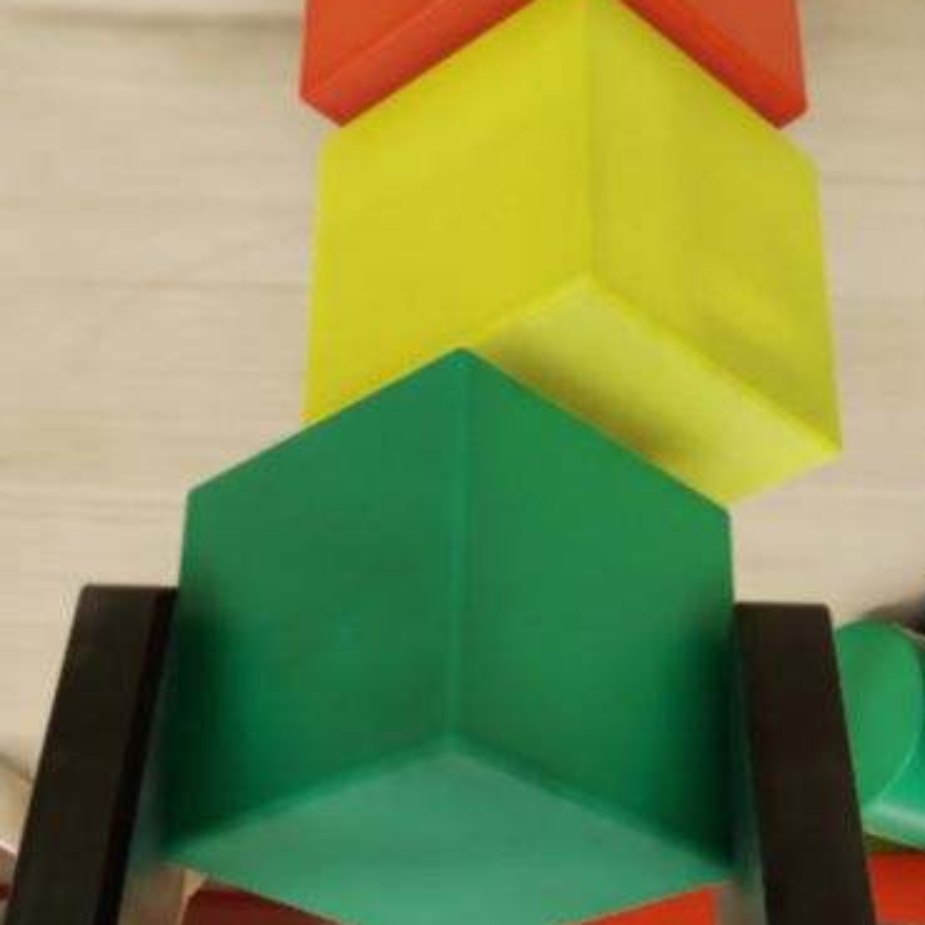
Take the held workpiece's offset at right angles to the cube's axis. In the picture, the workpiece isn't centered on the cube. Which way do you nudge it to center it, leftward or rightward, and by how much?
Rightward, 8.5 mm
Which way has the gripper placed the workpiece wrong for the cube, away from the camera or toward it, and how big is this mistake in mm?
Away from the camera, 2.2 mm.
